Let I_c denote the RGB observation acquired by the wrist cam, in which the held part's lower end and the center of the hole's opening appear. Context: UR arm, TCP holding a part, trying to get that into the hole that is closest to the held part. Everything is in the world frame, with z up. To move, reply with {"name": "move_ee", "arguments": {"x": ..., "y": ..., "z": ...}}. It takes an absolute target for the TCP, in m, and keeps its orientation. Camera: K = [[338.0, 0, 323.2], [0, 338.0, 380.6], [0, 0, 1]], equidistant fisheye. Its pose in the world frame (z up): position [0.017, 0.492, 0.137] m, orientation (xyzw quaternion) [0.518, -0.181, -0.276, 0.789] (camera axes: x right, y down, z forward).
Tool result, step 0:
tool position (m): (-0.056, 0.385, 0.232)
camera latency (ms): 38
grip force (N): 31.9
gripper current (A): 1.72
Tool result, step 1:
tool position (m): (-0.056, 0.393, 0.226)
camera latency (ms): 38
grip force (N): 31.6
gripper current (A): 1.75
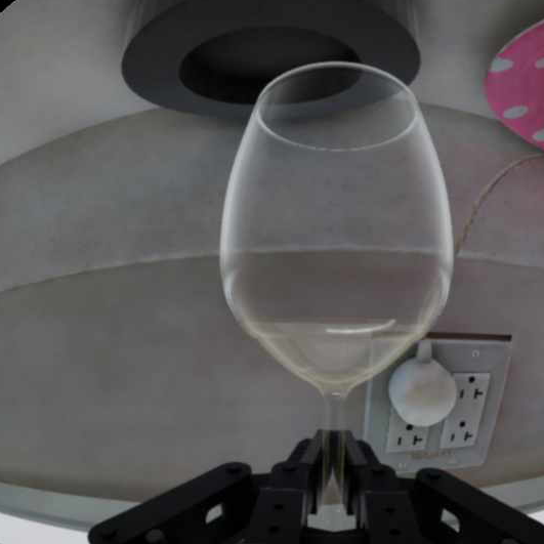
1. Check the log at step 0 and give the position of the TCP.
(-0.056, 0.385, 0.232)
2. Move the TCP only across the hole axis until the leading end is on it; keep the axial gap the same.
{"name": "move_ee", "arguments": {"x": -0.073, "y": 0.415, "z": 0.226}}
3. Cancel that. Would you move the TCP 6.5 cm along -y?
{"name": "move_ee", "arguments": {"x": -0.056, "y": 0.328, "z": 0.226}}
